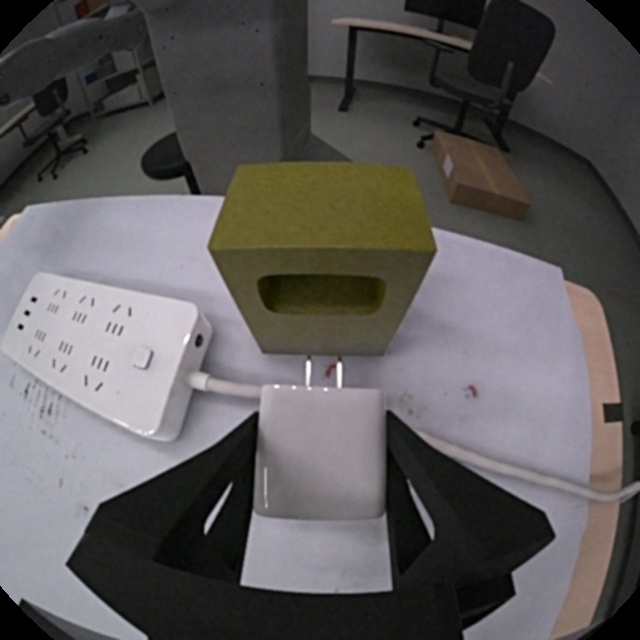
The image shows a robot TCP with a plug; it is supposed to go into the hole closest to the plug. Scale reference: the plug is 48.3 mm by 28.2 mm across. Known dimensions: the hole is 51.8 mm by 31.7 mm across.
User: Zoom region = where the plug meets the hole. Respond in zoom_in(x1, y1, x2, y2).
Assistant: zoom_in(160, 210, 540, 590)
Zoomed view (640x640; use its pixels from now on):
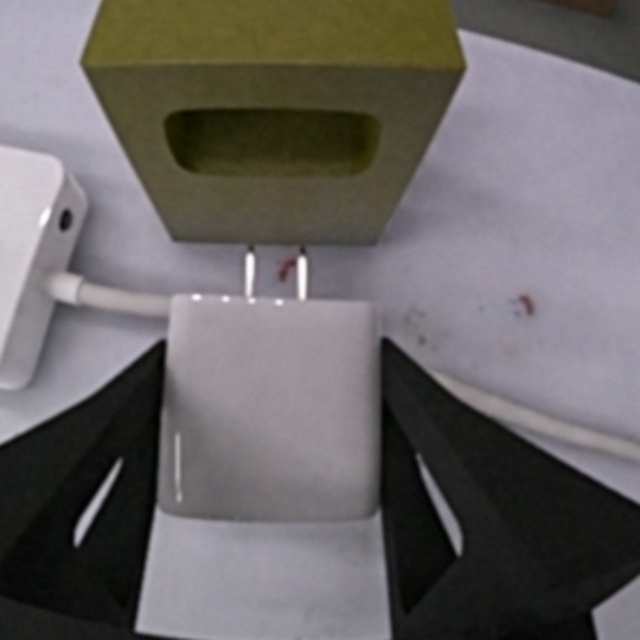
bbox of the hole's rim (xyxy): [163, 107, 381, 177]
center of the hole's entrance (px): (272, 146)
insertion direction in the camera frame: [0.03, -0.89, 0.46]
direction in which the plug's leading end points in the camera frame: [0.03, -0.90, 0.44]
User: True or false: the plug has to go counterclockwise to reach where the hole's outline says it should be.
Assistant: True.
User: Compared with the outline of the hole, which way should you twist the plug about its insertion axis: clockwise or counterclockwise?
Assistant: Twist it counterclockwise.
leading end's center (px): (276, 247)
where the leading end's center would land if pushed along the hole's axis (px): (278, 174)
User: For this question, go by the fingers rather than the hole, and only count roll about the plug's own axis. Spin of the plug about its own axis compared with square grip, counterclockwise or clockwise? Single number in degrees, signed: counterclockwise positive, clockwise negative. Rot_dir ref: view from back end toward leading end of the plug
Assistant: -4
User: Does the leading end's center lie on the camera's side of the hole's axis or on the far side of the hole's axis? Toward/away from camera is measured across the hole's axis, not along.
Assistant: far side
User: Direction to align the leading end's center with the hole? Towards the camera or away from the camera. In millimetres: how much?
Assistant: 14.2 mm towards
